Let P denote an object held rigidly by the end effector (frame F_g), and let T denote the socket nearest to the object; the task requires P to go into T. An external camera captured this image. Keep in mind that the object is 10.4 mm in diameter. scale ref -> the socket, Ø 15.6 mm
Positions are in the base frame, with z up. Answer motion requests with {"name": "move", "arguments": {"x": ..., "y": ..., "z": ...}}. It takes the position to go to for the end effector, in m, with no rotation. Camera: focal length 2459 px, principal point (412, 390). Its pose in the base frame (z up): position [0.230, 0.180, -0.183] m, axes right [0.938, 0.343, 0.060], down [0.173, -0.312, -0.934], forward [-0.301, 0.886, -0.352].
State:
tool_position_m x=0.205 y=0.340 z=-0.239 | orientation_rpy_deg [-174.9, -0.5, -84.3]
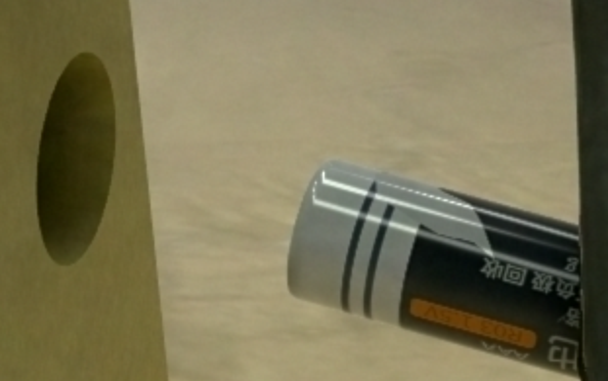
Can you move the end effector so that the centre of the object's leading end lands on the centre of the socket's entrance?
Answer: {"name": "move", "arguments": {"x": 0.188, "y": 0.338, "z": -0.236}}
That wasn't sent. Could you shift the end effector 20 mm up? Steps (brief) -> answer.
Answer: Now at x=0.205 y=0.340 z=-0.239
Move by x=0.000 y=0.000 z=0.020
x: 0.205 + 0.000 = 0.205
y: 0.340 + 0.000 = 0.340
z: -0.239 + 0.020 = -0.219
Final answer: {"name": "move", "arguments": {"x": 0.205, "y": 0.340, "z": -0.219}}
